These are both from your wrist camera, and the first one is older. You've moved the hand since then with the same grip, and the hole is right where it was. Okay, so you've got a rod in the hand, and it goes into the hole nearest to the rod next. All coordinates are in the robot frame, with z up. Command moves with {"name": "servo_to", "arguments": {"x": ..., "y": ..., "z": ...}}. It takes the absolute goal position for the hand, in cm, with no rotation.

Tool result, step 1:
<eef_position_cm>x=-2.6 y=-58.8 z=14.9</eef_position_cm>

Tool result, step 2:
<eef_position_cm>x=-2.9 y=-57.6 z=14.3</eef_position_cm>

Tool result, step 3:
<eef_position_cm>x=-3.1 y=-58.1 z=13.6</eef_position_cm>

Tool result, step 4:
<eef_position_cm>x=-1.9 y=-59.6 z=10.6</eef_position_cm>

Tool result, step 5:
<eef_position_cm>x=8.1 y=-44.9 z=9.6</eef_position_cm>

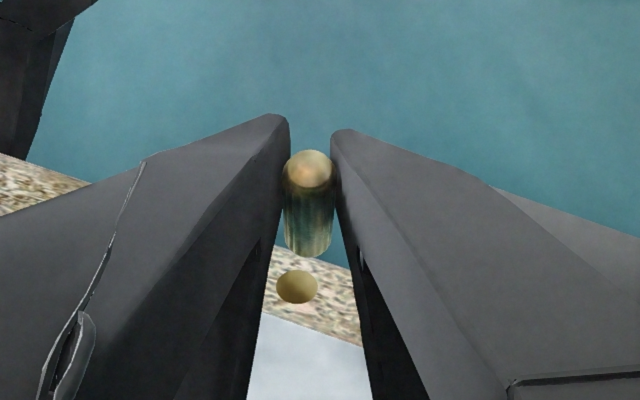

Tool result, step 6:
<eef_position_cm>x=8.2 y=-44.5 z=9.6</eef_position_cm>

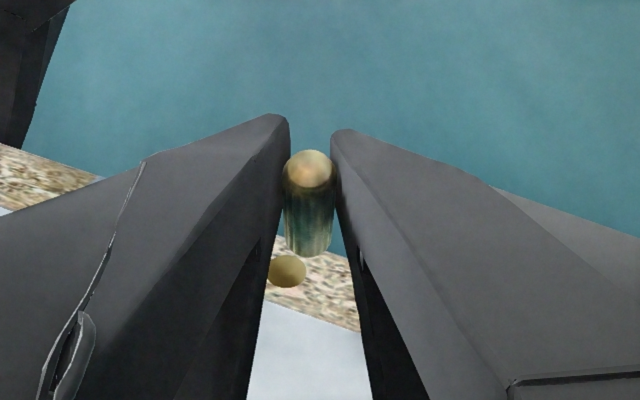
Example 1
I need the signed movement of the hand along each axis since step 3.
x=11.3 y=13.6 z=-4.0
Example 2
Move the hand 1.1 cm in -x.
{"name": "servo_to", "arguments": {"x": 7.1, "y": -44.5, "z": 9.6}}
